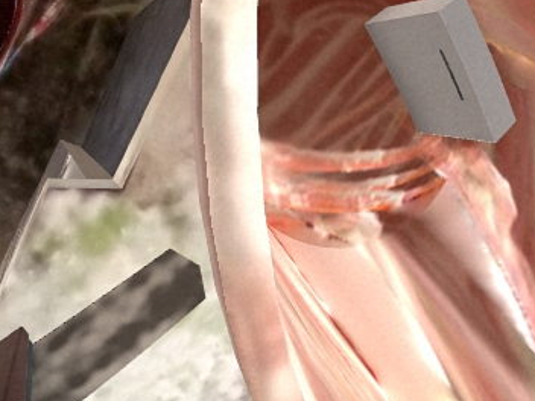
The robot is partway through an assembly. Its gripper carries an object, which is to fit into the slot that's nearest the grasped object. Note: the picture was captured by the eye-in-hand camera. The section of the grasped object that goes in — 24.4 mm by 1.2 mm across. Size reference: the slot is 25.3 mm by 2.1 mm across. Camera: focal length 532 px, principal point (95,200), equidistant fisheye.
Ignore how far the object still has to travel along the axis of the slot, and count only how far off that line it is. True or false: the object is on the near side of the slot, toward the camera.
True
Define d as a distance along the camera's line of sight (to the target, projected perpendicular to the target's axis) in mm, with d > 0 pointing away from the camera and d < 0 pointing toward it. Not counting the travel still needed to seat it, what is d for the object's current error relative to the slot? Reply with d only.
-2
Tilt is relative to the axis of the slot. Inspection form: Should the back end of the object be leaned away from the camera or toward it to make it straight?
The back end should be leaned 5.0° away from the camera.
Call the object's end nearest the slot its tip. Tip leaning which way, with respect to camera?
Away from the camera.
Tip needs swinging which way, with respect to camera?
Toward the camera.
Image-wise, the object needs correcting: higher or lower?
Lower
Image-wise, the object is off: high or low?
High
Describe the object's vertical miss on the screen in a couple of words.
Too far up
